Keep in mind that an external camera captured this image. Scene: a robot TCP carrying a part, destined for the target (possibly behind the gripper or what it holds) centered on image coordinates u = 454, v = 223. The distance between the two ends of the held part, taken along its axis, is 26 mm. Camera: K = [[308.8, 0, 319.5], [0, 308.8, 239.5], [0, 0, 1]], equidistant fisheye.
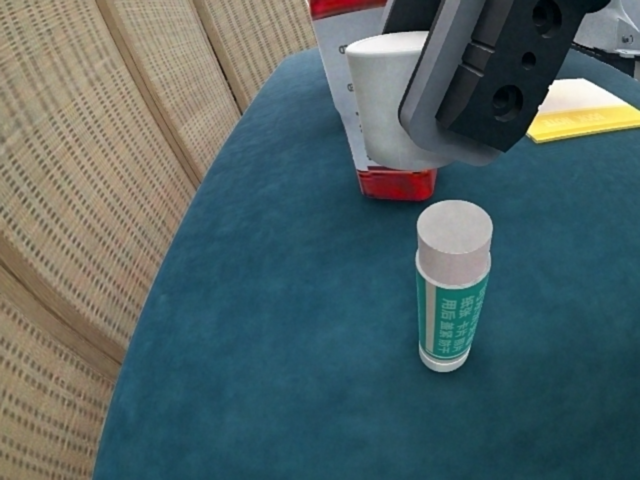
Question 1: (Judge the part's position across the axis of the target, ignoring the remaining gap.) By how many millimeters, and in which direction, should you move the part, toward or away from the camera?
4 mm toward the camera
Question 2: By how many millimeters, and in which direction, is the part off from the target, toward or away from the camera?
4 mm away from the camera
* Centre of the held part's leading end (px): (415, 143)
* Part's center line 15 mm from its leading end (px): (409, 86)
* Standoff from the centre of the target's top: 2.4 cm
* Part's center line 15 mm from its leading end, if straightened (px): (406, 86)
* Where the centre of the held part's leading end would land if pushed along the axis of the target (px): (422, 214)
